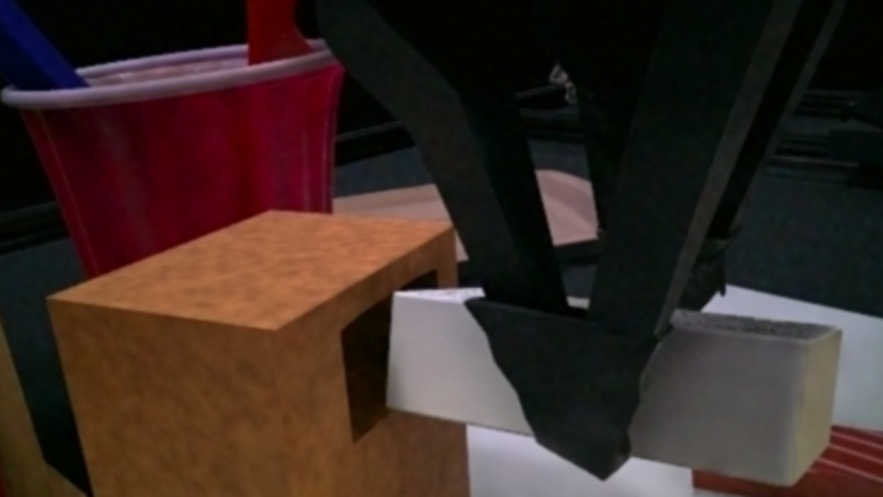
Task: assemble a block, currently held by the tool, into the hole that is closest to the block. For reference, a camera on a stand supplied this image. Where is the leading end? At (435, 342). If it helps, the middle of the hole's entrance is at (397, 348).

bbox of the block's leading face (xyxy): [381, 287, 481, 408]
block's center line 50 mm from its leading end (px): (684, 379)
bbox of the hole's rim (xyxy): [339, 264, 443, 445]
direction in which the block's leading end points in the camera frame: [-0.87, -0.11, 0.47]
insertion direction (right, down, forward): [-0.90, -0.11, 0.42]
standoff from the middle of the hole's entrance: 5 mm
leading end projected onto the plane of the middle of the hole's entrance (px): (415, 339)
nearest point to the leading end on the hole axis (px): (418, 351)
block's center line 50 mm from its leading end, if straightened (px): (688, 377)
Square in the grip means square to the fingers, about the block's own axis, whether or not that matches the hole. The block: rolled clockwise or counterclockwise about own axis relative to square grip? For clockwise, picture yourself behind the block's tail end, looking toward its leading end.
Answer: clockwise
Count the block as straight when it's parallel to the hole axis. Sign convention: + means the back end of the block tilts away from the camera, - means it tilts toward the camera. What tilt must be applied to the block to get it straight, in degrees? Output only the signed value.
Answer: +4
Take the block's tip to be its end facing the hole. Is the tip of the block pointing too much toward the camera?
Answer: No
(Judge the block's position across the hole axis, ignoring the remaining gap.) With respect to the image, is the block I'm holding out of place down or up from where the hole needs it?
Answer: up
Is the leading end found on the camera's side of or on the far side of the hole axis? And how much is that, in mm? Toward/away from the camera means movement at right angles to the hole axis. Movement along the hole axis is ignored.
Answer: far side, 7 mm
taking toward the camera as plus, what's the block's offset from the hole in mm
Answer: -7 mm
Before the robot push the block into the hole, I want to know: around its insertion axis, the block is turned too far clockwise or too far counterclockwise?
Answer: Too far clockwise
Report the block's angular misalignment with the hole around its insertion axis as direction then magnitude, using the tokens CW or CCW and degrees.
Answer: CW 17
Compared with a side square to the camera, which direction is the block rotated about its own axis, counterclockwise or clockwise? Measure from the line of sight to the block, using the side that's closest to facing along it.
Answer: counterclockwise
